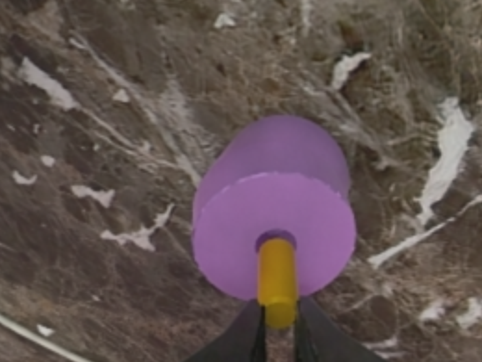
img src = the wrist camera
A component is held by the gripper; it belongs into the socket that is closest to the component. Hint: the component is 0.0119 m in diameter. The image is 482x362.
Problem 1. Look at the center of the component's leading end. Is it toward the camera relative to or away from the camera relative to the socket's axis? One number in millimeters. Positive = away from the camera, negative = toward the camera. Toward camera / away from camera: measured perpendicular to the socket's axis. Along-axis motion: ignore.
-4.2

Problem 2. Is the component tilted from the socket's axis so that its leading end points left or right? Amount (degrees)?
right, 4°

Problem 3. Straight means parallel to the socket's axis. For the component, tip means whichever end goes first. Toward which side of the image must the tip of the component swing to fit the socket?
Left

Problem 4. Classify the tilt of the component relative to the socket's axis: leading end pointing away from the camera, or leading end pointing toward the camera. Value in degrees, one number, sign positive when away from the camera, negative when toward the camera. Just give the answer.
7

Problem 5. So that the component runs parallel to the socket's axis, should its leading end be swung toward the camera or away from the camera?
toward
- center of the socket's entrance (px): (275, 246)
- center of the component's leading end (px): (276, 252)
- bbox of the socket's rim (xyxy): [254, 229, 296, 262]
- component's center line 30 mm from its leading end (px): (278, 310)
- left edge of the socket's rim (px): (254, 249)
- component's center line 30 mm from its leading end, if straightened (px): (287, 318)
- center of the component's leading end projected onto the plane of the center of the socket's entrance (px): (274, 236)
